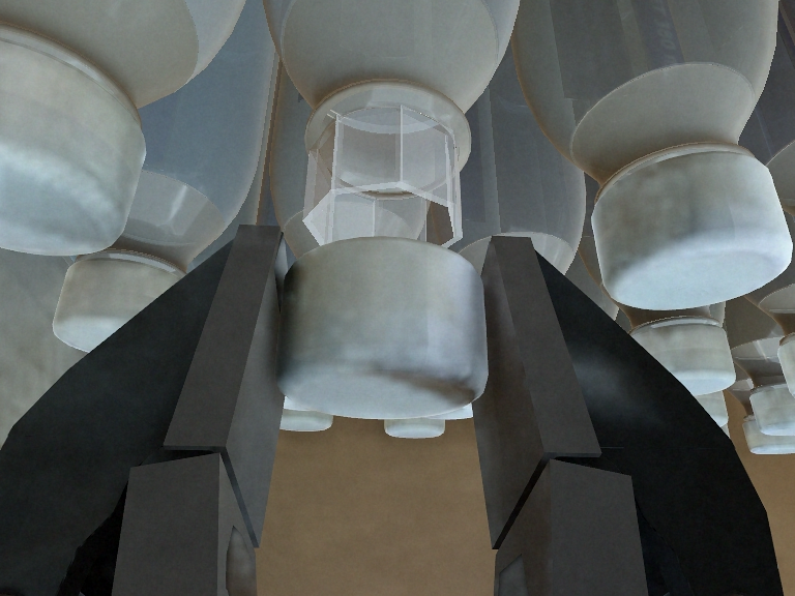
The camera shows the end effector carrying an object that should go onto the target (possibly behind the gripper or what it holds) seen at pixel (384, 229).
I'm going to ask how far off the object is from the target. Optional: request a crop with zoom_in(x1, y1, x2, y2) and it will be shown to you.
zoom_in(150, 110, 510, 470)
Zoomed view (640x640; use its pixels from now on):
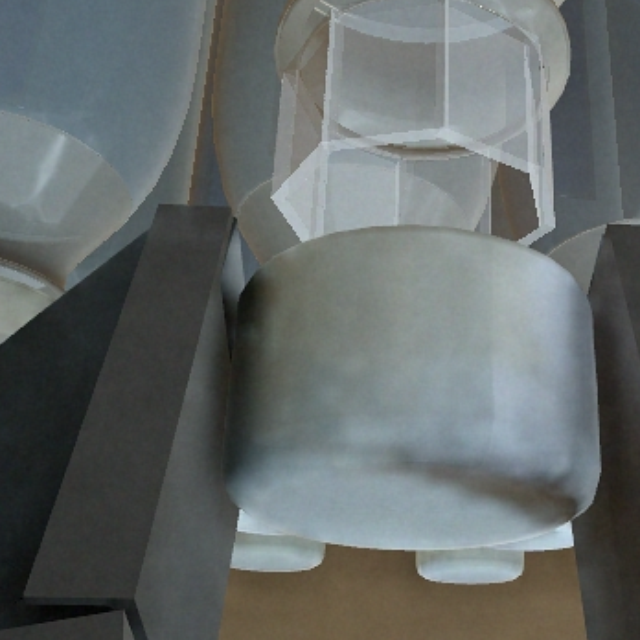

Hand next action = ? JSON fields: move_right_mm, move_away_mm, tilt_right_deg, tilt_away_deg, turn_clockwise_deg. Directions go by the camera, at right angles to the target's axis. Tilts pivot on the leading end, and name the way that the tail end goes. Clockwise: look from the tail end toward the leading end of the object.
{"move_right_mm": -0.1, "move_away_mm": -2.8, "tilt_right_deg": 0, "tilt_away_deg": 3, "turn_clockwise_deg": 0}
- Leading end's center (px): [415, 319]
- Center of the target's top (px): [416, 213]
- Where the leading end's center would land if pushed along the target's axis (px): [417, 228]
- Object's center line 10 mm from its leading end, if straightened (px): [412, 421]
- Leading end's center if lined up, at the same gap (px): [414, 306]
